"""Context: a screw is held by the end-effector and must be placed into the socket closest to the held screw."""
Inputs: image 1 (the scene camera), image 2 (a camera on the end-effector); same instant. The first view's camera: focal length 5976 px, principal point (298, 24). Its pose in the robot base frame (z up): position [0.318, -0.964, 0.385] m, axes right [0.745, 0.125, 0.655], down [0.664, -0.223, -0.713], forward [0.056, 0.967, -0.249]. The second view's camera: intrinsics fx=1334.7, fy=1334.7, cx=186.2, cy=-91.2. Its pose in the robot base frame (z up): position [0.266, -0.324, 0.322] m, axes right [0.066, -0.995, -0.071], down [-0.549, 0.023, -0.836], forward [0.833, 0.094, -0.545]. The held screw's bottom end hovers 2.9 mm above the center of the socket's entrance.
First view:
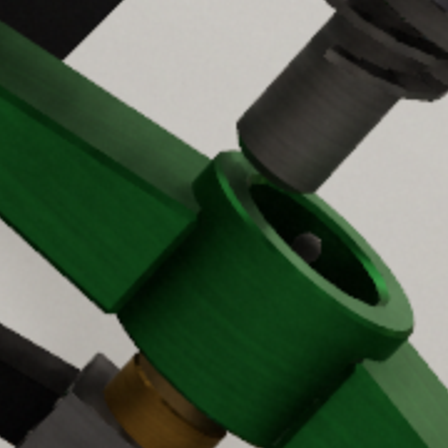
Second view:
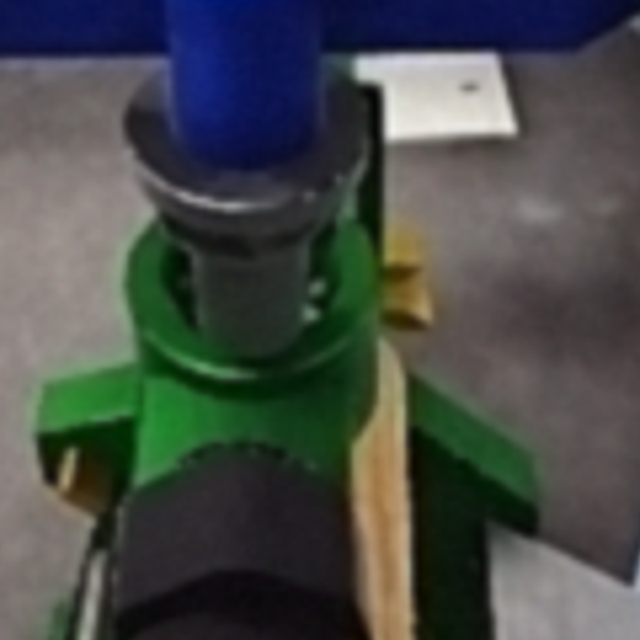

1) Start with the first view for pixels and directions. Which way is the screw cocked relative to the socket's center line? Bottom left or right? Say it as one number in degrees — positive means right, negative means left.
+1
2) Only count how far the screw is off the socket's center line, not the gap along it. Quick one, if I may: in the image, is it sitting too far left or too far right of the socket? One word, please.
left
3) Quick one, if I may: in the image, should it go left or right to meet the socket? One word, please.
right
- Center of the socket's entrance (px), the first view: (318, 240)
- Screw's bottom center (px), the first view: (268, 165)
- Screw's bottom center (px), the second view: (251, 321)
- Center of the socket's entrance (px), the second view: (250, 268)
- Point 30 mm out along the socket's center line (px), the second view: (237, 72)
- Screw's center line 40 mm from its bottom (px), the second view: (244, 39)
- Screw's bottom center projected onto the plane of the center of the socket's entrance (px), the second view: (252, 338)
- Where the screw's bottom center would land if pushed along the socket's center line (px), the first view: (252, 183)
